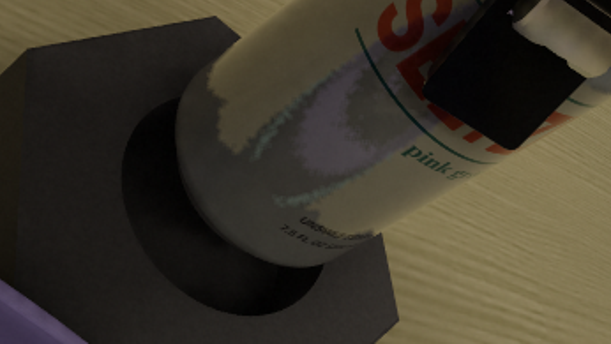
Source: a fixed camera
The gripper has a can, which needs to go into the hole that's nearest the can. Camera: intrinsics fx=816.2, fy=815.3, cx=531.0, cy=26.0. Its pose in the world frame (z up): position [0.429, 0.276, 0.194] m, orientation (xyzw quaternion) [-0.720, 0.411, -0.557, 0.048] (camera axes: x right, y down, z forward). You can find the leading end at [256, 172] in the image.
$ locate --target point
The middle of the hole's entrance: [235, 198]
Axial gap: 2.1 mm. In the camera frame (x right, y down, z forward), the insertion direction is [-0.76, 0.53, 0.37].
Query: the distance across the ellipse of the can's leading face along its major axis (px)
187

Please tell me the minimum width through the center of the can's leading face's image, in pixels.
135

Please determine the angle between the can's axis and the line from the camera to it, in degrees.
48

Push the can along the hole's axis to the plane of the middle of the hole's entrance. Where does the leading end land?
[251, 175]

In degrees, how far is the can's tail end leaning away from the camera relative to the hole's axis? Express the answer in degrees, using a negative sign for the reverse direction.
0

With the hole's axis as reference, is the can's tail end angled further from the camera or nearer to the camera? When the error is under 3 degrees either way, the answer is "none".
none

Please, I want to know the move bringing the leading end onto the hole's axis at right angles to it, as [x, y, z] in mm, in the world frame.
[-9.0, 1.2, 0.0]

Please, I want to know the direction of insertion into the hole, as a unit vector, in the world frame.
[0.00, 0.00, -1.00]

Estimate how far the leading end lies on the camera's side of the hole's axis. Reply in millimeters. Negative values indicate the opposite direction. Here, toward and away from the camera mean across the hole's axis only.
-8.8

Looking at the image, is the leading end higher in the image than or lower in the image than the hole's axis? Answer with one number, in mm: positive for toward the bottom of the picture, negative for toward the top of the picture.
-2.3

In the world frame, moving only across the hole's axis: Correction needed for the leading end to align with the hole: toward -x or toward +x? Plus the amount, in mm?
9.0 mm -x

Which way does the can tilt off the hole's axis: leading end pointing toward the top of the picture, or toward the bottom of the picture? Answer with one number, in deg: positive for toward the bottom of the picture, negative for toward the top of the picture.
-2

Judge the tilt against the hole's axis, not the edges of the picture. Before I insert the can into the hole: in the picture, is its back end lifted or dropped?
Dropped

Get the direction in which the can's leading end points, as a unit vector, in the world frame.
[0.01, 0.03, -1.00]

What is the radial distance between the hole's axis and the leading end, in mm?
9.1

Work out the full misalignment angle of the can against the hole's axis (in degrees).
2
